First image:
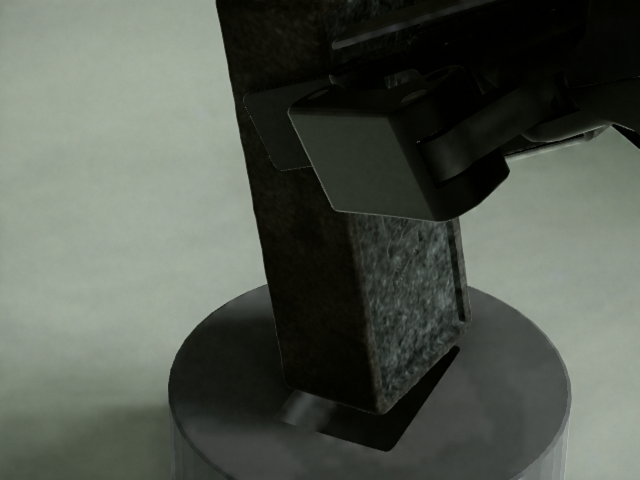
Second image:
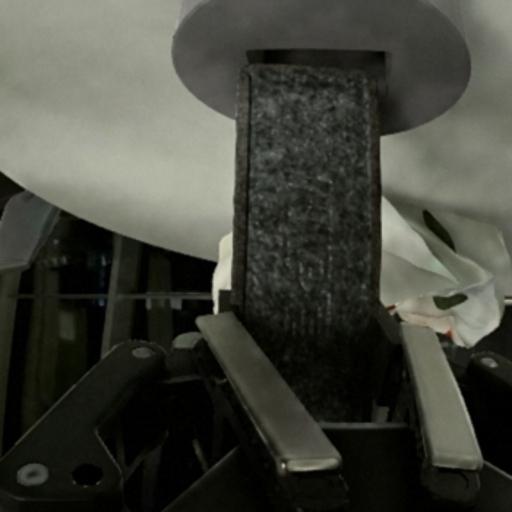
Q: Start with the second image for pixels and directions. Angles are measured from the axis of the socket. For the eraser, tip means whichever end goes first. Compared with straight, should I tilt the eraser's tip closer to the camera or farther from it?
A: Farther from the camera.
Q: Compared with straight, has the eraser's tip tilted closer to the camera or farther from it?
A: Closer to the camera.
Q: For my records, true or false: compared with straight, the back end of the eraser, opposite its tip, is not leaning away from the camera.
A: False
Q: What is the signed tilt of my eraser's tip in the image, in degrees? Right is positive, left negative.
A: -3°
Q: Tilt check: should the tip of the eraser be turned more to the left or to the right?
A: right
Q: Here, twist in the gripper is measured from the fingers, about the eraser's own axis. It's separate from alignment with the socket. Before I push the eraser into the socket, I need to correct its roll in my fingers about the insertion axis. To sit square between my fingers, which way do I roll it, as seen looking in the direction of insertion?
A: Clockwise
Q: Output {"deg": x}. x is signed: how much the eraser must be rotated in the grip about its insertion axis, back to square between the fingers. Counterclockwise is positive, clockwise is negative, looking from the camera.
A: {"deg": -5}
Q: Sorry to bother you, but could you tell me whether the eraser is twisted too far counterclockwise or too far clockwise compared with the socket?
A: Clockwise
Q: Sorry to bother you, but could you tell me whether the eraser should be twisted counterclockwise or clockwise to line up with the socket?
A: Counterclockwise
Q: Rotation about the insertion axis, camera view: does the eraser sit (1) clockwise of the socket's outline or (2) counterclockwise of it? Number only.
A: 1
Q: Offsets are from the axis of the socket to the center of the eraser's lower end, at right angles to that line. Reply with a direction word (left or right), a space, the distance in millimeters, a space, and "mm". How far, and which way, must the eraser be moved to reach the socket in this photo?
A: right 6.2 mm
